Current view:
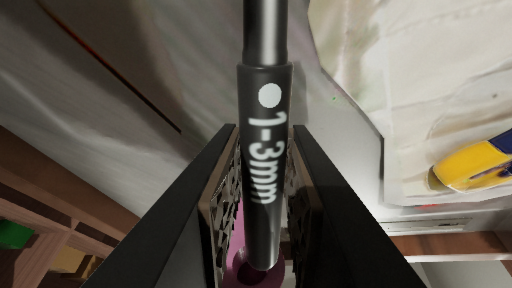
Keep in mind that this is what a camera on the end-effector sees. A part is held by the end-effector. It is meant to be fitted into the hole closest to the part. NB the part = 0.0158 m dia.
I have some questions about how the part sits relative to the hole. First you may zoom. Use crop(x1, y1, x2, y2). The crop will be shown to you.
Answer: crop(240, 138, 390, 288)
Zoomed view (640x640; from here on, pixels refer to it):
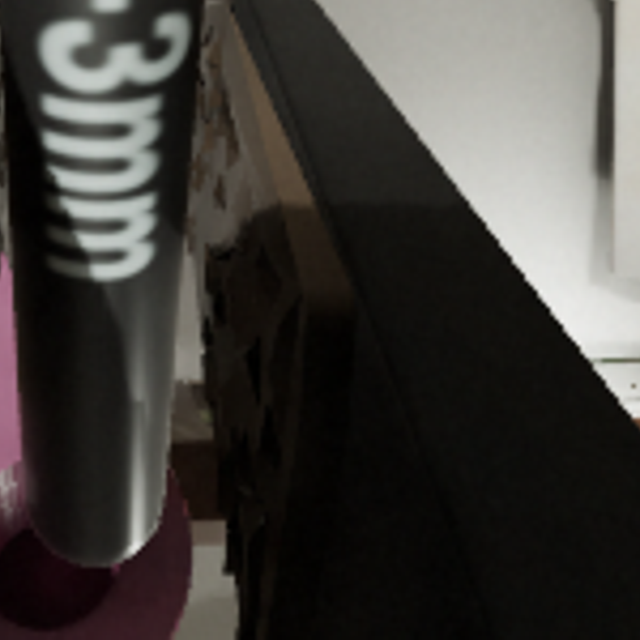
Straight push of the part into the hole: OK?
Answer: No. Tilt the part's back end 16 degrees down in the image, pivoting on its leading end. Move the part 5.9 mm left. Then guide it straight in.
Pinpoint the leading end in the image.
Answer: [93, 503]
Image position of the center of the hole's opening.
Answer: [44, 537]
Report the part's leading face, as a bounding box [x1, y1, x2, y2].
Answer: [25, 442, 160, 572]
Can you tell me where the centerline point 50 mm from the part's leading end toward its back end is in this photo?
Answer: [98, 151]
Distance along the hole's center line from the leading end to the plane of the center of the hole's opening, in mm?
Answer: Hard to tell from nearly end-on: roughly 9 to 23 mm. A side view would help.
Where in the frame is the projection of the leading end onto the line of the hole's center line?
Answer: [41, 506]
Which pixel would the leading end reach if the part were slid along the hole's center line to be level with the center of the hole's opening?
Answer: [92, 534]
